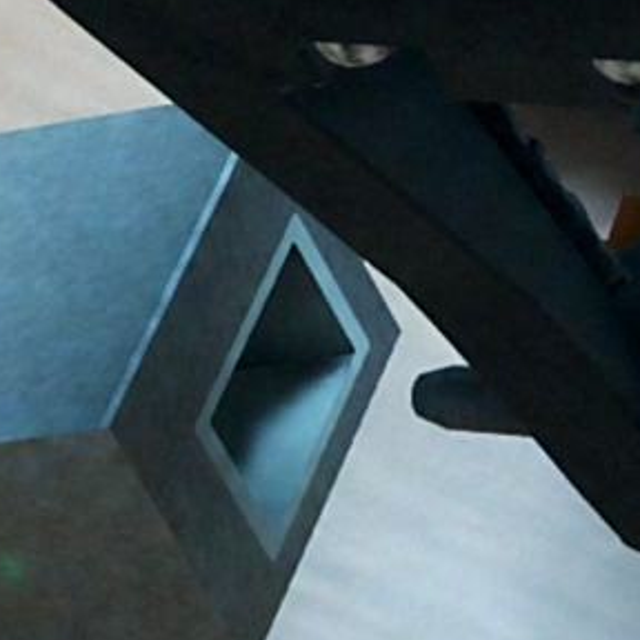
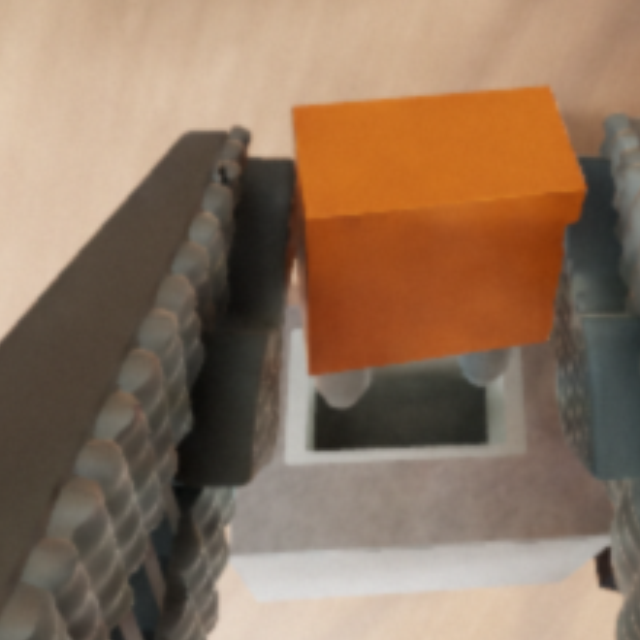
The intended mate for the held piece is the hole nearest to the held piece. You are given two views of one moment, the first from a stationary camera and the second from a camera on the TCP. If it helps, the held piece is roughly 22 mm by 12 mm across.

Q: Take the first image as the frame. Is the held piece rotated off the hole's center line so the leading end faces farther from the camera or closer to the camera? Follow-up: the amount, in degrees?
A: 8° closer

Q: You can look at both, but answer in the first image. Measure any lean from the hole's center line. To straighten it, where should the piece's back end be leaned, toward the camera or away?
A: It should be leaned toward the camera.

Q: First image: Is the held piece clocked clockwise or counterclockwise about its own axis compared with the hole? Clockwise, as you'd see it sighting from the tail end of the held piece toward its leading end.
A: counterclockwise

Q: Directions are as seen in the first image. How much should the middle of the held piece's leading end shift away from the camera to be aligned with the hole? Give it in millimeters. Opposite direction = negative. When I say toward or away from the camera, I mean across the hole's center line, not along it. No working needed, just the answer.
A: 2.2
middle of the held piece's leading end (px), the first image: [441, 327]
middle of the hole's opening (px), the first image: [284, 385]
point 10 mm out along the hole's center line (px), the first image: [386, 371]
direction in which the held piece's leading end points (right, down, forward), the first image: [-0.93, -0.08, 0.36]
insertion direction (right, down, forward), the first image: [-0.85, 0.12, 0.51]
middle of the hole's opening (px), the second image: [407, 390]
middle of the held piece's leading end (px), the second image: [412, 382]
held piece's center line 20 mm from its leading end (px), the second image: [425, 265]
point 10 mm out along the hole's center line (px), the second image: [410, 365]
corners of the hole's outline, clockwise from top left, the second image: [310, 339], [500, 334], [506, 443], [305, 451]
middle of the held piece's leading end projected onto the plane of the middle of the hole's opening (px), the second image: [406, 423]
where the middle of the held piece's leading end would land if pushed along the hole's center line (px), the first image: [266, 352]
